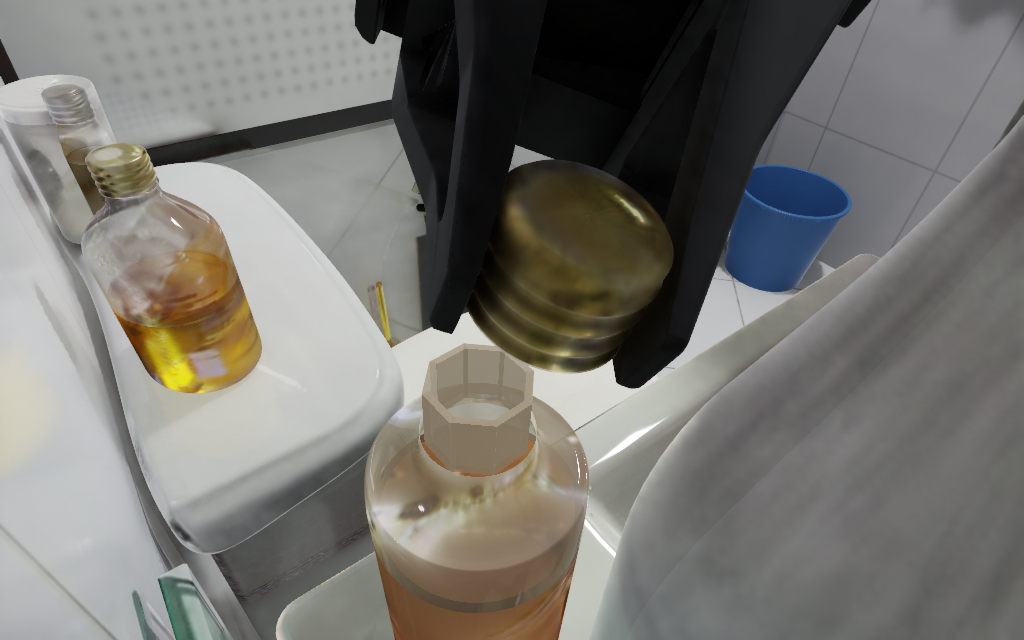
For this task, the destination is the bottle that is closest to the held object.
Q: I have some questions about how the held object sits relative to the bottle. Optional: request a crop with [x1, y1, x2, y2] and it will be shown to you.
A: [390, 230, 770, 610]
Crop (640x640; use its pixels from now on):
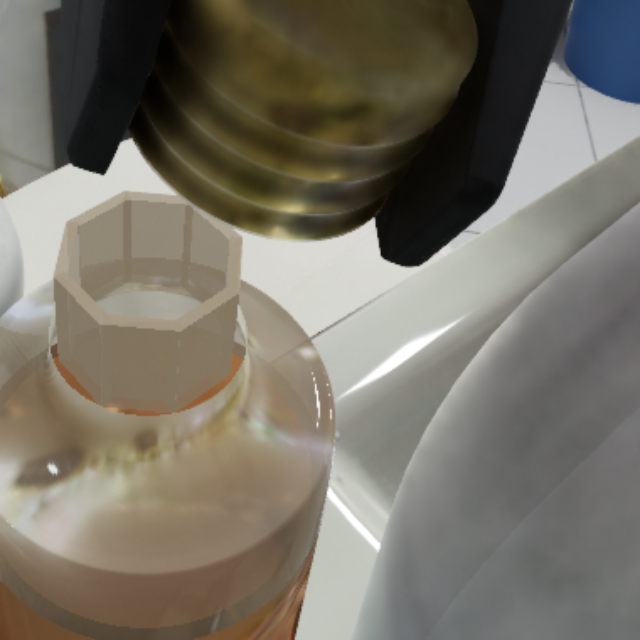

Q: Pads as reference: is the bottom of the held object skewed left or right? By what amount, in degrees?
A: 1° right

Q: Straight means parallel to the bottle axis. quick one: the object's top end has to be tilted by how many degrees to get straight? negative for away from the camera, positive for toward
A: -6°

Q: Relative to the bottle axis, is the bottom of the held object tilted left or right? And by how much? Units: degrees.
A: 15° left

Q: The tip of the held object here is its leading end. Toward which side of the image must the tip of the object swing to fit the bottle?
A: Right

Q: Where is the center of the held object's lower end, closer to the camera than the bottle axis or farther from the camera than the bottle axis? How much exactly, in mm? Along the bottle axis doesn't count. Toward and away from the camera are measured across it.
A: 2.8 mm closer

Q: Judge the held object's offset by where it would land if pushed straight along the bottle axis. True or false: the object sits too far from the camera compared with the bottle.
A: False

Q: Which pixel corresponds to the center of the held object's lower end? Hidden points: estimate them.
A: (262, 123)

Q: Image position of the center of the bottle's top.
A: (151, 256)

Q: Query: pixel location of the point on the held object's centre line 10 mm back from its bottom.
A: (304, 45)

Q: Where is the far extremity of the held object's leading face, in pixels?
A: (268, 31)

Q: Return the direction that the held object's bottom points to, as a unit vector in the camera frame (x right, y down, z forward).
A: [-0.31, 0.64, 0.71]

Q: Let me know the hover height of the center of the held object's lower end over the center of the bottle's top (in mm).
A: 21.8

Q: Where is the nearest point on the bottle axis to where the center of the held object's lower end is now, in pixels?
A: (155, 96)

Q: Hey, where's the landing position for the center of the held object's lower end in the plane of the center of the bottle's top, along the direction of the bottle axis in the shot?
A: (243, 283)

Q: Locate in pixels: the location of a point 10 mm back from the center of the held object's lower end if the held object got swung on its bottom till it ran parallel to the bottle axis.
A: (273, 32)
